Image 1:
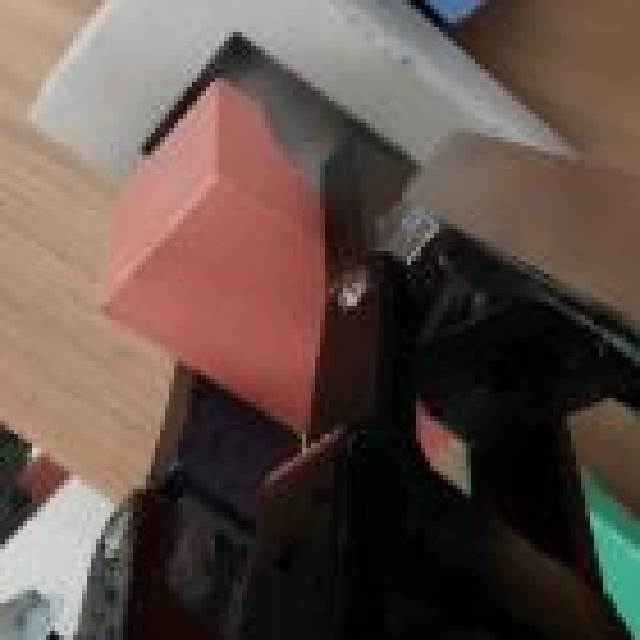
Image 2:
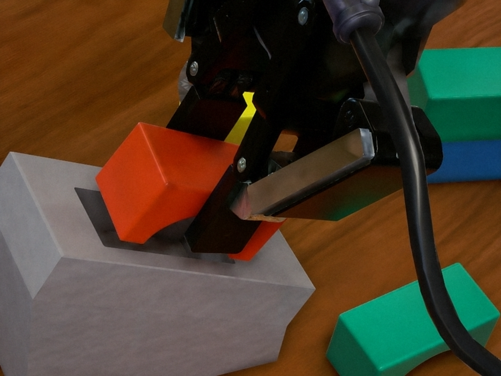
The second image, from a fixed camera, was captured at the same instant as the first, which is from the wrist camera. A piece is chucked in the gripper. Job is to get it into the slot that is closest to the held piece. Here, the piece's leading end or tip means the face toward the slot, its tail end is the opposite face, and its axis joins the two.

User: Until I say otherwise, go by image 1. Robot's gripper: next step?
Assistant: Tilt the piece's tail end 4 deg right and 4 deg toward the camera, pivoting on its leading end. Move the piece 4.7 mm right and 3.2 mm toward the camera. Then slide it straight in.
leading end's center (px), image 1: x=295, y=219
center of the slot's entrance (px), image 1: x=309, y=176
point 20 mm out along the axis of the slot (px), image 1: x=327, y=236
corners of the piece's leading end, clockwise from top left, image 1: x=218, y=73, x=464, y=248, x=364, y=349, x=119, y=189
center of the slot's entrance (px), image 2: x=156, y=226
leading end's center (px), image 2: x=172, y=221
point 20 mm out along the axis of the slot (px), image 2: x=184, y=186
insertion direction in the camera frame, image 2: [-0.53, 0.72, 0.45]
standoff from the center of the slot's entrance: 8.0 mm
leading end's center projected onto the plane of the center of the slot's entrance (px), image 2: x=161, y=237
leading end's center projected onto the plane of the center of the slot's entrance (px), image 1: x=290, y=196
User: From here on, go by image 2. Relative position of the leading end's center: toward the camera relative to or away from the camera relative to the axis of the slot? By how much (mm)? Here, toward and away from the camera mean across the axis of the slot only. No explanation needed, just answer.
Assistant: 4.2 mm toward
